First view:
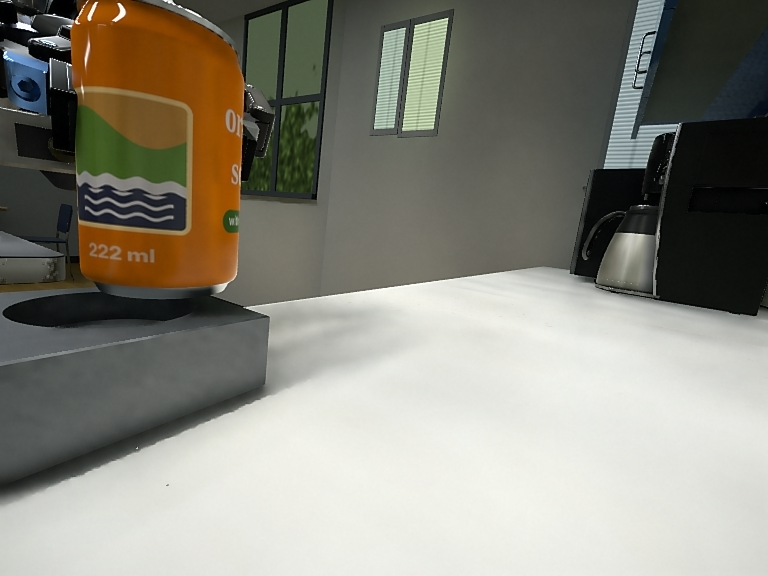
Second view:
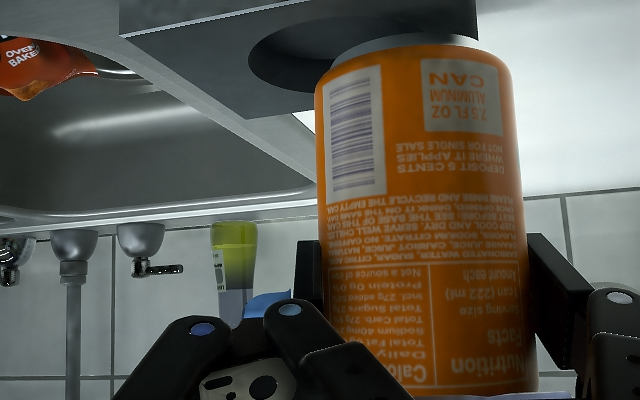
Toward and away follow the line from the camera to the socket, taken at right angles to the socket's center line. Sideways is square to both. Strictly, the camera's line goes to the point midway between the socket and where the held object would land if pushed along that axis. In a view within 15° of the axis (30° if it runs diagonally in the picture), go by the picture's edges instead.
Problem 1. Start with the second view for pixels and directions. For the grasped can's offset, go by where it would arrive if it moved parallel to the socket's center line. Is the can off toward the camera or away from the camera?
toward the camera
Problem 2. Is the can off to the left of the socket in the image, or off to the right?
It's off to the right.
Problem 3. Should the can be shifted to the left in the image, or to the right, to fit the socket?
It should be shifted to the left.
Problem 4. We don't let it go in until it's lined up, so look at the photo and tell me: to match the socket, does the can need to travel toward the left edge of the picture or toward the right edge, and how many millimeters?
Toward the left edge, 20.9 mm
